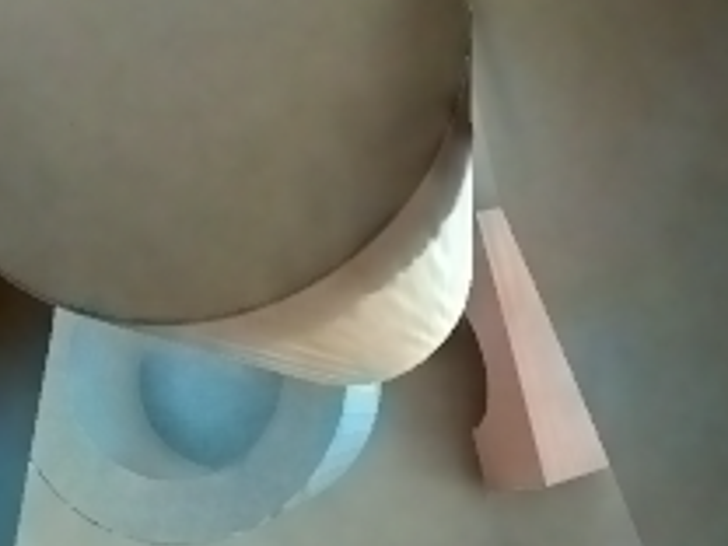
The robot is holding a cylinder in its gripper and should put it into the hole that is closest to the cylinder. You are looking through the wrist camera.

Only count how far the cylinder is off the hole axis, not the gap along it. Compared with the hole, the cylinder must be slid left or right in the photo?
Left
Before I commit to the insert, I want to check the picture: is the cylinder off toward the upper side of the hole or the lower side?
It's off toward the upper side in the picture.
